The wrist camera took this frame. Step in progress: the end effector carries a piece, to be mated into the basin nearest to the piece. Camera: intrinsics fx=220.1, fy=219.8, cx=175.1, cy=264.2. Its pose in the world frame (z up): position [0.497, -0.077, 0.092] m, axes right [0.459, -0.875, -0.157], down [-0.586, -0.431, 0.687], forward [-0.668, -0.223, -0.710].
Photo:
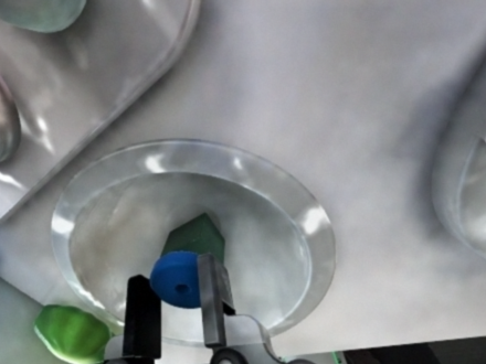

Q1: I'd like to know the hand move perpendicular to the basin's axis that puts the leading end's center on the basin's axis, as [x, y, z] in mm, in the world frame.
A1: [-20.1, -6.9, 0.0]
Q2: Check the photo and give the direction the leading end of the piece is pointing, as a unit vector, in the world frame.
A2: [0.02, -0.01, -1.00]
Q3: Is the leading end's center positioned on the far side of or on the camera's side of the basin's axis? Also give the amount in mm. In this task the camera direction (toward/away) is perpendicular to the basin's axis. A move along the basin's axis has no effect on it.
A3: Camera's side, 21.2 mm
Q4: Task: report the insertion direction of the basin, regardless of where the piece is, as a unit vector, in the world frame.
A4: [0.00, 0.00, -1.00]
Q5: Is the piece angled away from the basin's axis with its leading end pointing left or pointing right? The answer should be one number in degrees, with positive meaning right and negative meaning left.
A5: 1
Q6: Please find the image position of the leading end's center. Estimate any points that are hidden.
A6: (186, 275)
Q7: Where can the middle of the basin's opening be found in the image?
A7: (181, 286)
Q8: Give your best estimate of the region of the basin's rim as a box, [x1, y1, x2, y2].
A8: [70, 172, 309, 342]
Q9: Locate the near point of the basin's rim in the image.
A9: (201, 174)
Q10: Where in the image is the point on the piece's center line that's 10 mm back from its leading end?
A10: (183, 289)
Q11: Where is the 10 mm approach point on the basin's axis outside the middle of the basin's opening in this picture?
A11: (179, 299)
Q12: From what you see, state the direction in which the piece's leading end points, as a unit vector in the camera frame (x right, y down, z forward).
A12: [0.18, -0.69, 0.70]
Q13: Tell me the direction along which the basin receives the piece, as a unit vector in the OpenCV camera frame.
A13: [0.16, -0.69, 0.71]
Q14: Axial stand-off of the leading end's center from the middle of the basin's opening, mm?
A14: 9.5 mm
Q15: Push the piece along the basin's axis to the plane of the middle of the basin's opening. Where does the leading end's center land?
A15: (188, 263)
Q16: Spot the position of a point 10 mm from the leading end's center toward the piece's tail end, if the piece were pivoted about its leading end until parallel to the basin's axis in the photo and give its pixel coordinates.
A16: (183, 289)
